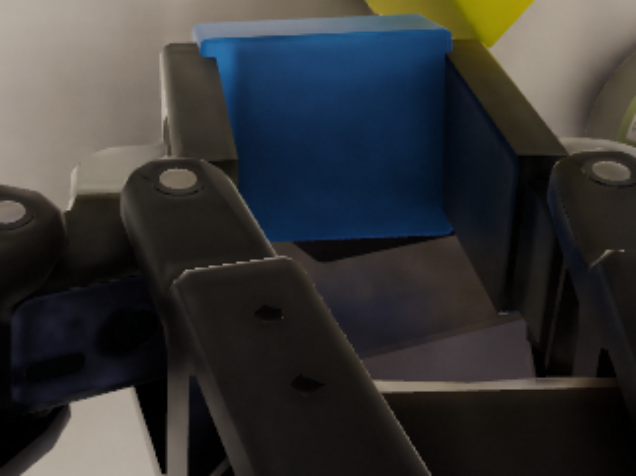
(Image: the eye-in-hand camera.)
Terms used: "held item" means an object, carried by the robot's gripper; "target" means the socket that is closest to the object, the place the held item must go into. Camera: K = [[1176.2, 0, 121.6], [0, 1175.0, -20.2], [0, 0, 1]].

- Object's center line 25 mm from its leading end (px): (316, 56)
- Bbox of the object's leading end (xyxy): [197, 201, 455, 247]
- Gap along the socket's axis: 0.0094 m
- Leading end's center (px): (320, 223)
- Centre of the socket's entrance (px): (392, 219)
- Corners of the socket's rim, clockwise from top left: (262, 219), (454, 181), (525, 220), (320, 264)
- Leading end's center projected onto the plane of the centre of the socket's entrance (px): (321, 283)
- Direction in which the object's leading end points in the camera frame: [0.04, 0.99, 0.12]
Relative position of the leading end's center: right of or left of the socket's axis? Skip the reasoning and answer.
Left
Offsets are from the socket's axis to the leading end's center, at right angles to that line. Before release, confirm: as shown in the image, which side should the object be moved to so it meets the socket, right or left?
Right
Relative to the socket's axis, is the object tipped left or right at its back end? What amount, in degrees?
0 deg
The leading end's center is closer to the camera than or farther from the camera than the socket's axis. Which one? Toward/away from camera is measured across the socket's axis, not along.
Closer
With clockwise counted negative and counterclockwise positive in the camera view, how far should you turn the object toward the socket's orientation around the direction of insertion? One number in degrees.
+19°
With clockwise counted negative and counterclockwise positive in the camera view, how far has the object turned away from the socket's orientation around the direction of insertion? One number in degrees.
-19°
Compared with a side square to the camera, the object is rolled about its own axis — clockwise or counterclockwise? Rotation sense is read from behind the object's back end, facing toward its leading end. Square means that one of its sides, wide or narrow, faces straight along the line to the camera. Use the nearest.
Counterclockwise
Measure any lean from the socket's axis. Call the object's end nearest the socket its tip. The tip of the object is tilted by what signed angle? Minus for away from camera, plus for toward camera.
+4°
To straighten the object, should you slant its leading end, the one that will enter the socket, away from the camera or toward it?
away
